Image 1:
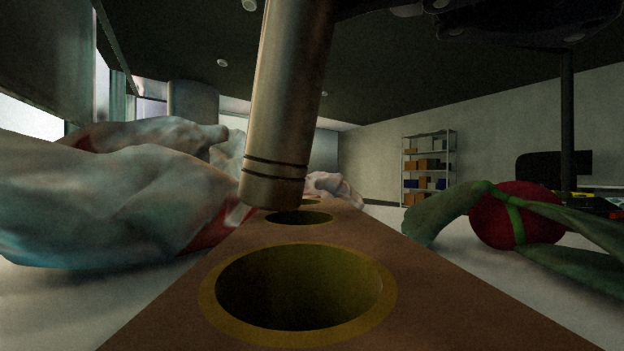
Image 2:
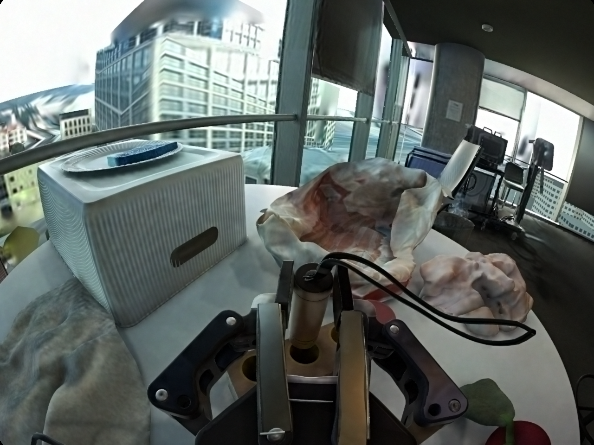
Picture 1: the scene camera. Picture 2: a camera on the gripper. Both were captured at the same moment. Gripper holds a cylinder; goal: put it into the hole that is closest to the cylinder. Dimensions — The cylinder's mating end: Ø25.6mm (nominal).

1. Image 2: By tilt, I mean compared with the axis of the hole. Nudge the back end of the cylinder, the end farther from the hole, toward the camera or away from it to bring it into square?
Away from it

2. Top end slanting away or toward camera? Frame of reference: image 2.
toward

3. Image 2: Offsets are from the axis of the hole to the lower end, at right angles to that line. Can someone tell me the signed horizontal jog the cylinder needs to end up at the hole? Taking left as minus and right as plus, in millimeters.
+4.1 mm

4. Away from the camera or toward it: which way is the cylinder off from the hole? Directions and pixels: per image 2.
away

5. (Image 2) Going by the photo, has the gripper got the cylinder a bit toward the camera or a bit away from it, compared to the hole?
A bit away from the camera, 12.3 mm.

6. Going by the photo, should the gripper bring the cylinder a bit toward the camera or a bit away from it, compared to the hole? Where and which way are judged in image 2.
A bit toward the camera, 12.3 mm.
